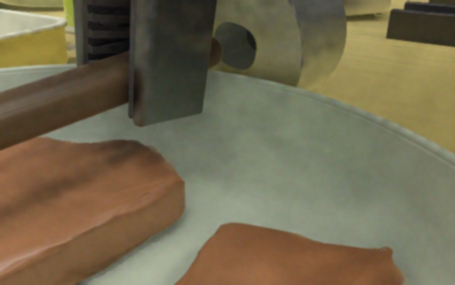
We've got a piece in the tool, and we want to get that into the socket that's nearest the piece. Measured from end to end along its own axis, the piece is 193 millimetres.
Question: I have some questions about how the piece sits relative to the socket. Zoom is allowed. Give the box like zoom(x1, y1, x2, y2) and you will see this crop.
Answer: zoom(70, 0, 280, 210)
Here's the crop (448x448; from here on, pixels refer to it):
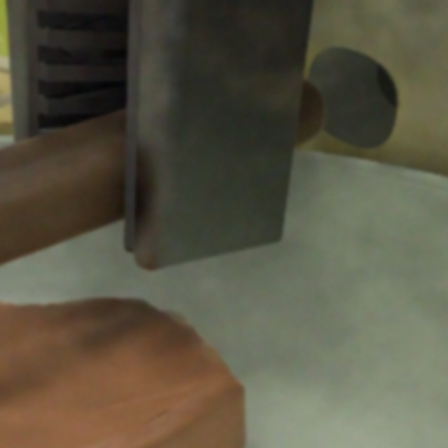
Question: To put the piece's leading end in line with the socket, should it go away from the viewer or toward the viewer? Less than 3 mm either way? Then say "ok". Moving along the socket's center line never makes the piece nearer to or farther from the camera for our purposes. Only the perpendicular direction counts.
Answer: ok
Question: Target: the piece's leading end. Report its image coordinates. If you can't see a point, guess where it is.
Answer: (301, 102)
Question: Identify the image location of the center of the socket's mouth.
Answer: (350, 98)
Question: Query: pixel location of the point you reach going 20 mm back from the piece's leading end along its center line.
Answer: (207, 133)
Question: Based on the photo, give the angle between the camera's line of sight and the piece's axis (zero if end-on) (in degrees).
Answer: 43
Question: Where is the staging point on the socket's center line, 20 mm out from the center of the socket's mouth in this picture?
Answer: (267, 126)
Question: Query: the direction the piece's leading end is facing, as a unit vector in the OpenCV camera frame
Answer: [0.62, -0.38, 0.69]
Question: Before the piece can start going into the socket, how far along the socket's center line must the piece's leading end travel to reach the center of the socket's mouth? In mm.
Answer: 10.9 mm
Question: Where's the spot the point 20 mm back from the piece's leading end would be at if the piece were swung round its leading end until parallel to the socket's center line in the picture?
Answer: (207, 132)
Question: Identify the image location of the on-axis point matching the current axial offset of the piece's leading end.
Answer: (307, 112)
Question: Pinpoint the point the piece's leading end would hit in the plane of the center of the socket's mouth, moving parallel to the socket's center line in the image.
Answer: (345, 88)
